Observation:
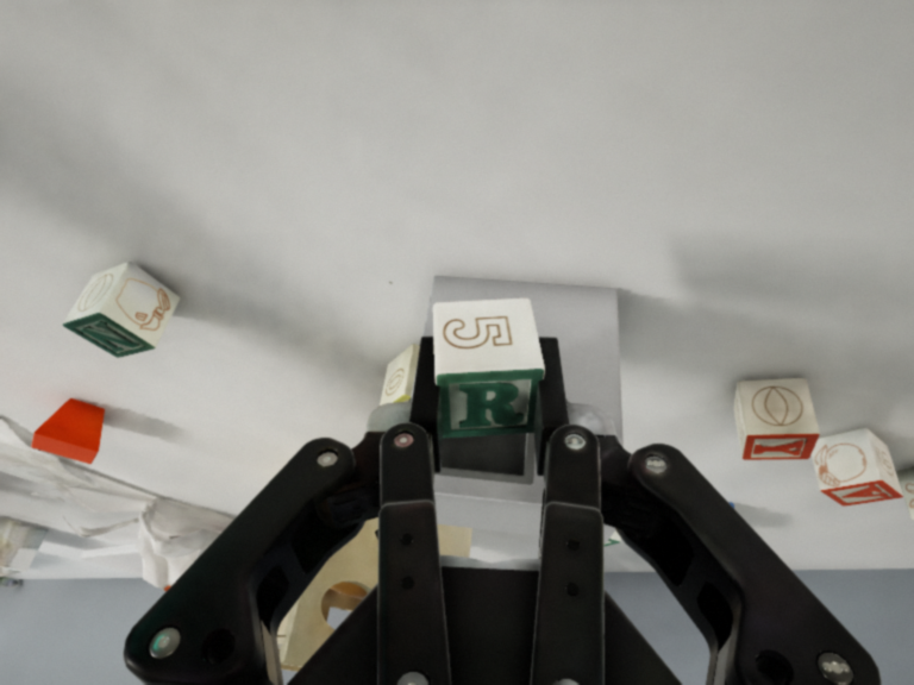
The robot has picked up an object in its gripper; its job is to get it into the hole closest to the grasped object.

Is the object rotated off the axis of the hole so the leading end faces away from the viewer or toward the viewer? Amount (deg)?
Toward, 12 degrees
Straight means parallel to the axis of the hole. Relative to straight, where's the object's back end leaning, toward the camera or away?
It's leaning away from the camera.
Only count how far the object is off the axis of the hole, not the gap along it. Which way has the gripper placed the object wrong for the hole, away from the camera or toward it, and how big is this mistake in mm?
Away from the camera, 2 mm.
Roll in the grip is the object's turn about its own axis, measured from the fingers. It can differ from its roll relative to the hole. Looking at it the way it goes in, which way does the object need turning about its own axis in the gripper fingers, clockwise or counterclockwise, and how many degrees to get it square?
5° clockwise
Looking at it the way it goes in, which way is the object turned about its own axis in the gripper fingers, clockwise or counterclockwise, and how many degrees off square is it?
5° counterclockwise
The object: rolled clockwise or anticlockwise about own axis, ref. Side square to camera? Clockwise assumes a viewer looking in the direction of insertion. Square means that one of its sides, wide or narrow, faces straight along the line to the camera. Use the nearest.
Anticlockwise
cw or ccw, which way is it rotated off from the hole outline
ccw
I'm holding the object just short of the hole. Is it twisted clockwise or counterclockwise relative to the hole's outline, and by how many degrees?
Counterclockwise, 10 degrees.
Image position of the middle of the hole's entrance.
(483, 429)
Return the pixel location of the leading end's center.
(484, 399)
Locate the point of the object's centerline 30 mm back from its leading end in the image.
(485, 333)
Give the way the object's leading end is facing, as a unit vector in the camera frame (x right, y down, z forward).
[0.03, 0.71, 0.70]
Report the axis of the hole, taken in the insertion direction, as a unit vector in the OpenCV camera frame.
[0.04, 0.55, 0.83]
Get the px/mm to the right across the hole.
2.8
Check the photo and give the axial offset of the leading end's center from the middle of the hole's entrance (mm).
20 mm
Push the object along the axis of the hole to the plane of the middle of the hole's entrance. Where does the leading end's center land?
(484, 424)
